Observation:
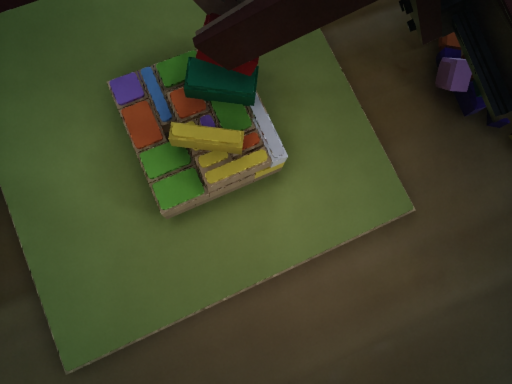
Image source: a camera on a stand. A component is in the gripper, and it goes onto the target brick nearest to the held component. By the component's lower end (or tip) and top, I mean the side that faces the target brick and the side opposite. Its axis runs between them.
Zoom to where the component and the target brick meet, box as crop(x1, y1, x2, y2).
crop(160, 10, 300, 150)
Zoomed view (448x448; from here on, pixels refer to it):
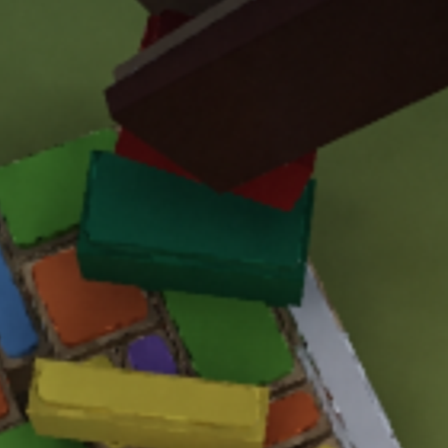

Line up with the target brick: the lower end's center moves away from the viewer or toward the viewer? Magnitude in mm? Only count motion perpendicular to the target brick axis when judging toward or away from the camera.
toward, 5.2 mm

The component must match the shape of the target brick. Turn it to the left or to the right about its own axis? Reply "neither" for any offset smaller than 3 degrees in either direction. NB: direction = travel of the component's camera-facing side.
right

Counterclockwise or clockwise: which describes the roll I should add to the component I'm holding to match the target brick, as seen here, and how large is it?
Counterclockwise, 4°.

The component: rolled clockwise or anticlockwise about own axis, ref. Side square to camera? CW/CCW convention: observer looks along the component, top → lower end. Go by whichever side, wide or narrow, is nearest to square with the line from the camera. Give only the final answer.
anticlockwise

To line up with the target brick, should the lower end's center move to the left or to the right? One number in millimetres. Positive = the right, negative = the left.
-2.5

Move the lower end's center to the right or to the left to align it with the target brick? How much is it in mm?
left, 2.5 mm

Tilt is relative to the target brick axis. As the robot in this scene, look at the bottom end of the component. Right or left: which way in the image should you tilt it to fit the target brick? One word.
right

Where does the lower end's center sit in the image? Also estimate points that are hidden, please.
(213, 134)

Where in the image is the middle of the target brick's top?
(197, 208)

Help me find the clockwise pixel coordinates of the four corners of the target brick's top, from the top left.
(95, 148), (309, 176), (299, 267), (82, 240)

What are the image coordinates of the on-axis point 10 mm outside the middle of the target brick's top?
(195, 170)

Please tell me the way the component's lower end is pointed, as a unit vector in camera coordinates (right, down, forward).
[-0.32, 0.28, 0.91]

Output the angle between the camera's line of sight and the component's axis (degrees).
39 degrees

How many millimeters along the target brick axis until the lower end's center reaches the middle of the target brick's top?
9.8 mm

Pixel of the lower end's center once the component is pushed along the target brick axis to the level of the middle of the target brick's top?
(214, 173)

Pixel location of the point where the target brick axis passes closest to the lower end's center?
(195, 171)
